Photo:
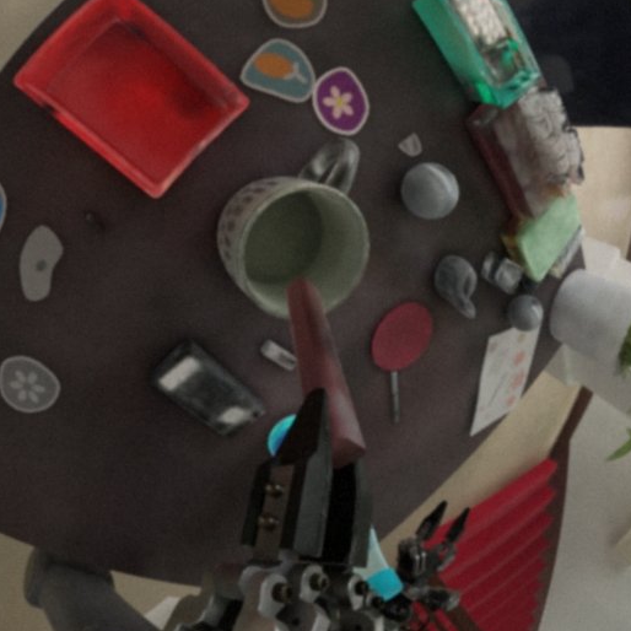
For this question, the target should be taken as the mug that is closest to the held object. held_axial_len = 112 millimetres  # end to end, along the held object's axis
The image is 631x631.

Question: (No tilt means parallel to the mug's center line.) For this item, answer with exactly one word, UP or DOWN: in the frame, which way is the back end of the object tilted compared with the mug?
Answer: DOWN

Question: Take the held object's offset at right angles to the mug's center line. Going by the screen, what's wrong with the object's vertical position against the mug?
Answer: It's low

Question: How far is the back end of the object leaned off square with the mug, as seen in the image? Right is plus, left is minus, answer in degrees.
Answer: -14°

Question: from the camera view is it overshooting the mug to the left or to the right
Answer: to the left
